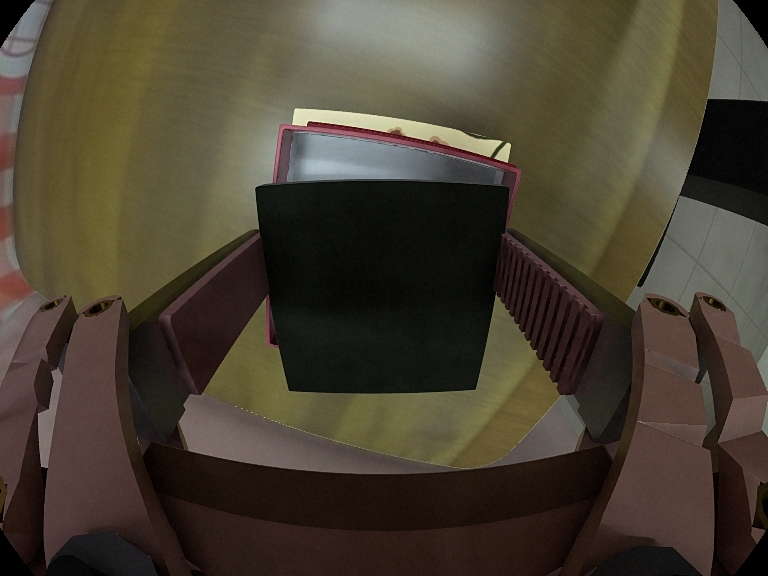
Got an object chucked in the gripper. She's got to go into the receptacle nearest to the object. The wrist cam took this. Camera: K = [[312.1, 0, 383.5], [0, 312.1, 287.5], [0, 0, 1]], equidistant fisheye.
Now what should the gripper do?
Roll the object 10 degrees clockwise, as seen from its tail end. Shift the object 10.8 mm toward the viewer. Then push it straight in.
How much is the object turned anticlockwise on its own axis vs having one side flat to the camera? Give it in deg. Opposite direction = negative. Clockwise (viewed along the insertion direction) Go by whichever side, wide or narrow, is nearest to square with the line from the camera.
-1
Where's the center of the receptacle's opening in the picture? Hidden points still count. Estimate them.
(381, 264)
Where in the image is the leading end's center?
(382, 295)
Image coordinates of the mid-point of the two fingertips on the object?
(381, 246)
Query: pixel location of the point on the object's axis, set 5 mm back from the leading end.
(382, 302)
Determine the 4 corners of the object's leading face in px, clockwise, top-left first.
(263, 183), (501, 183), (471, 378), (292, 379)
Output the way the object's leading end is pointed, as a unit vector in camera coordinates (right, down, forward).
[-0.02, -0.43, 0.90]
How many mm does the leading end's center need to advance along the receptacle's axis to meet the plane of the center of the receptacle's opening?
2.1 mm
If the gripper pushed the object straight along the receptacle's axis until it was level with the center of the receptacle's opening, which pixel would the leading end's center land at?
(382, 293)
